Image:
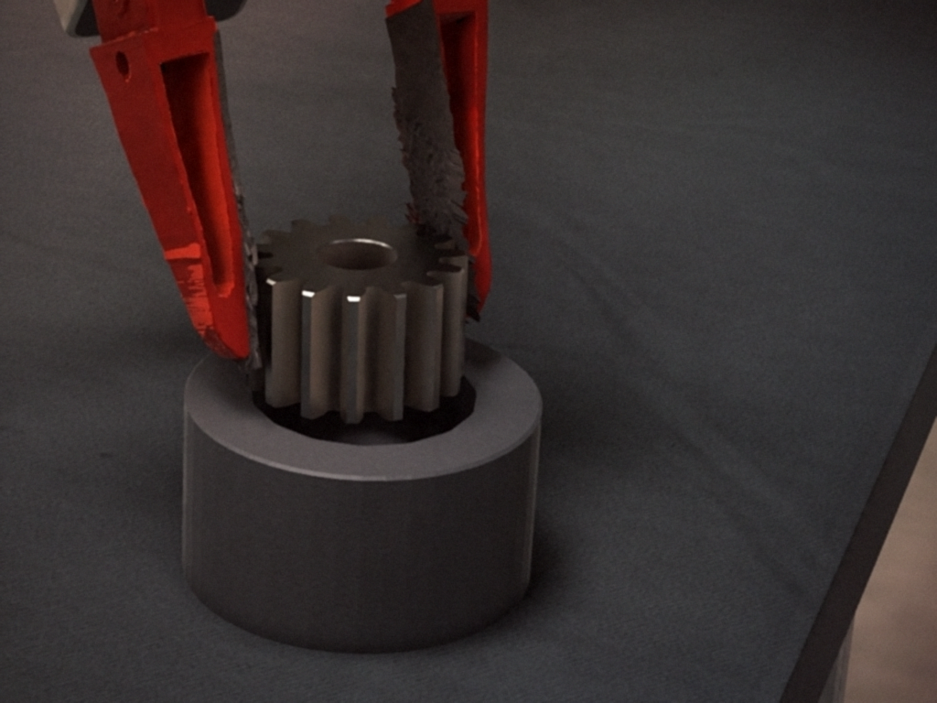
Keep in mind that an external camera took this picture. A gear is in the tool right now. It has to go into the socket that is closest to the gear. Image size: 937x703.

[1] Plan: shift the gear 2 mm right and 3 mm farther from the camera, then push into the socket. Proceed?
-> Not yet. That move goes the wrong way. Move the gear 2 mm right and 3 mm closer to the camera. Then guide it straight in.
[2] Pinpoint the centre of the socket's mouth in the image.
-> (363, 393)
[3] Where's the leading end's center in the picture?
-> (353, 377)
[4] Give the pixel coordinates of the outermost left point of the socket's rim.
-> (250, 388)
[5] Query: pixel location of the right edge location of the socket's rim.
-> (477, 397)
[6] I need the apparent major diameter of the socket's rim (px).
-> 225 px
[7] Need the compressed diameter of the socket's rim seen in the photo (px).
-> 101 px
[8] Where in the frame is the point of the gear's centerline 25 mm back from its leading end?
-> (356, 257)
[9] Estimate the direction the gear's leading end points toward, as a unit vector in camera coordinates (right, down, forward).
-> [-0.04, 0.91, 0.41]
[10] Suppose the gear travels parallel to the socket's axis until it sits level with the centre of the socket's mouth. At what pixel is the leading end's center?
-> (353, 386)
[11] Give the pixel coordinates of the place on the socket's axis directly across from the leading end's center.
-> (364, 383)
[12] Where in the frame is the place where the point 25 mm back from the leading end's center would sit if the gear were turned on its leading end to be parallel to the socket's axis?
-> (358, 258)
